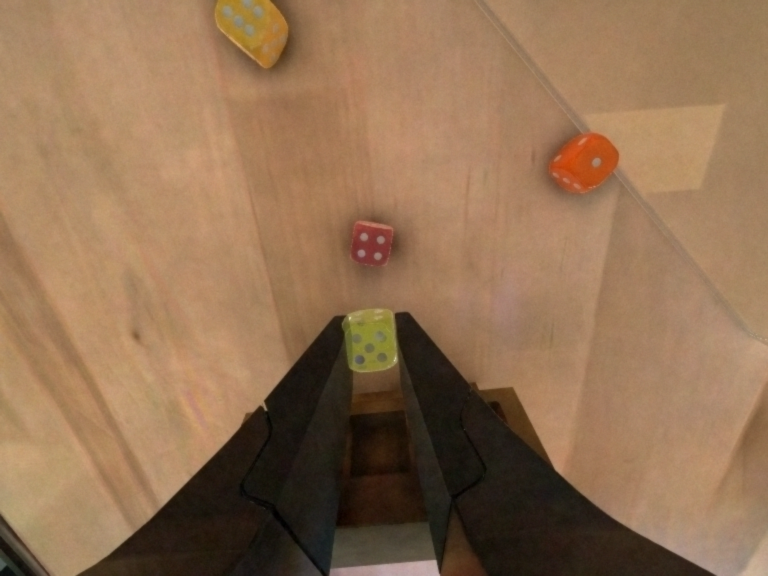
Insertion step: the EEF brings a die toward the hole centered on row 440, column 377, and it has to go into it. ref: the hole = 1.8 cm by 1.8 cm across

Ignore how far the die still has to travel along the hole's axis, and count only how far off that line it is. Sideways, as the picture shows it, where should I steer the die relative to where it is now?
Further left
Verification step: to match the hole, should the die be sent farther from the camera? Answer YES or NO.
NO
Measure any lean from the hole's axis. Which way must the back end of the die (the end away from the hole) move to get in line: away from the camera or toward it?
Toward it
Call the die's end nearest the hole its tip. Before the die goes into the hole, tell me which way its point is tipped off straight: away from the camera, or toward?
Toward
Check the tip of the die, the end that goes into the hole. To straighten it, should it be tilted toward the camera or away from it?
Away from it
